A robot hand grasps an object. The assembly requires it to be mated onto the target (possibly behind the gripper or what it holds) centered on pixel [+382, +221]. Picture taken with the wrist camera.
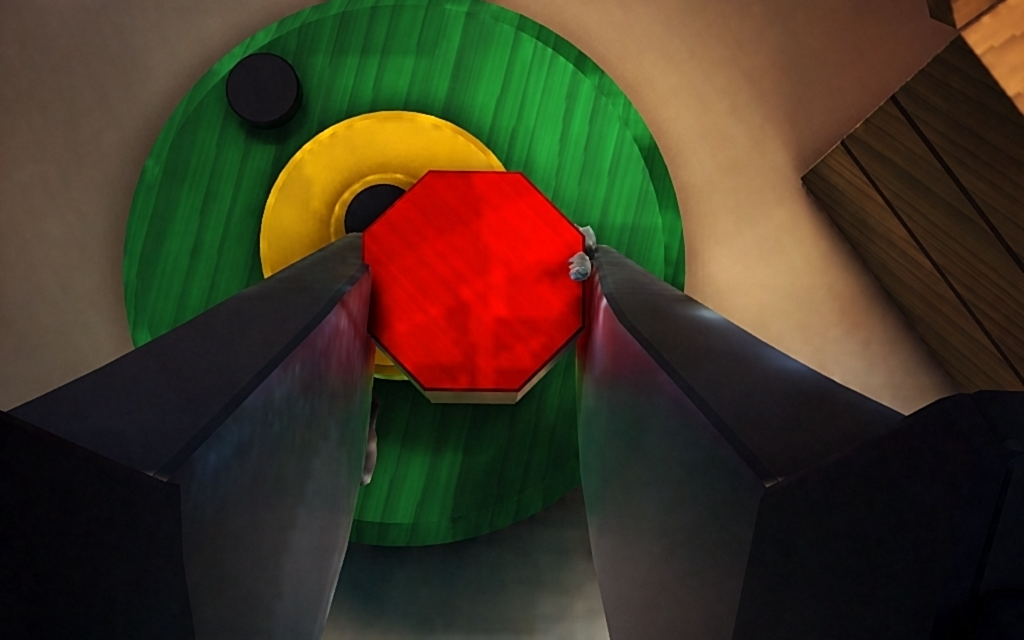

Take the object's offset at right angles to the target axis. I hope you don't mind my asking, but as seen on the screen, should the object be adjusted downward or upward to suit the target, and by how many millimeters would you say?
Upward, 9 mm

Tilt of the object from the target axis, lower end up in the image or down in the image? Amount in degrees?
Down, 2°

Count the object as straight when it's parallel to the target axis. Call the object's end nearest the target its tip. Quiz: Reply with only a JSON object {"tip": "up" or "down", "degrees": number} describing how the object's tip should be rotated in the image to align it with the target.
{"tip": "up", "degrees": 2}

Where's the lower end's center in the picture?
(474, 304)

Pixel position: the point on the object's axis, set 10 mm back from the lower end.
(473, 288)

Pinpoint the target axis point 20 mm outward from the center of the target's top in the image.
(359, 178)

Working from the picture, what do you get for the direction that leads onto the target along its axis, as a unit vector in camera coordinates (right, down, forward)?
[-0.01, 0.10, 0.99]

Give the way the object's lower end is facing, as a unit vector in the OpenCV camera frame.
[-0.02, 0.14, 0.99]

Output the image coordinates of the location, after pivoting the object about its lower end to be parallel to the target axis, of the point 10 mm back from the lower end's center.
(472, 292)

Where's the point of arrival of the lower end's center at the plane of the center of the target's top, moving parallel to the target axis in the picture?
(474, 305)
